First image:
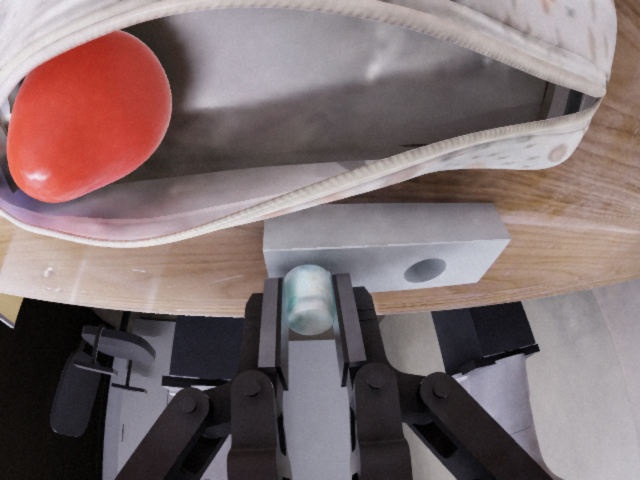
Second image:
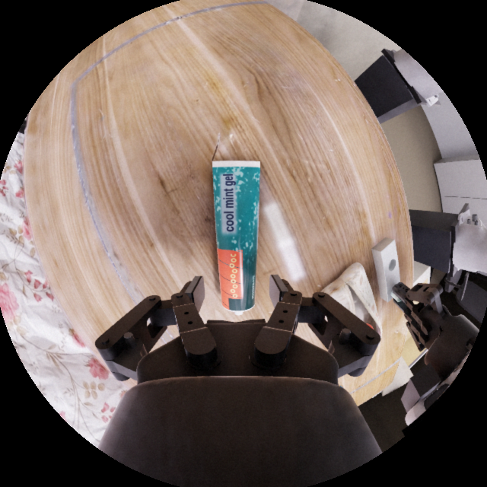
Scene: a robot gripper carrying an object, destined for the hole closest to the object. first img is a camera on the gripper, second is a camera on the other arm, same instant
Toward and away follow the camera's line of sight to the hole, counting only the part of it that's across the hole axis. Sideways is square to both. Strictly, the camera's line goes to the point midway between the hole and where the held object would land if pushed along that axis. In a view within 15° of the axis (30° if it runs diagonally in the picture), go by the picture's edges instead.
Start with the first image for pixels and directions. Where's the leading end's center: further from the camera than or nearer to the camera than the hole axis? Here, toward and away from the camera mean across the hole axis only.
Nearer
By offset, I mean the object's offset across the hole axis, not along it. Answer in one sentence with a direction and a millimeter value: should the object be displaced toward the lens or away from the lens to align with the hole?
It should be displaced 4.4 mm away from the lens.
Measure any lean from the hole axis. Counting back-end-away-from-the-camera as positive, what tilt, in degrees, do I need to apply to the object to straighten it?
13.9 degrees
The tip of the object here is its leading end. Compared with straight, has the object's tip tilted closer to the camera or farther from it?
Farther from the camera.
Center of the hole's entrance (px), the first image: (306, 278)
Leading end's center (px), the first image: (307, 281)
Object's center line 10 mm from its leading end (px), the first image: (309, 301)
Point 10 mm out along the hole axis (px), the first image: (308, 300)
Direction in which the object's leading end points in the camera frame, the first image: [-0.08, -0.61, 0.79]
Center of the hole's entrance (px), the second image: (394, 289)
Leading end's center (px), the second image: (394, 291)
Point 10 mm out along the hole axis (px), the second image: (398, 291)
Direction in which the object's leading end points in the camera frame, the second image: [0.17, -0.30, 0.94]
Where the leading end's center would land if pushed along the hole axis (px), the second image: (393, 290)
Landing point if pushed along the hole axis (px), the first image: (307, 272)
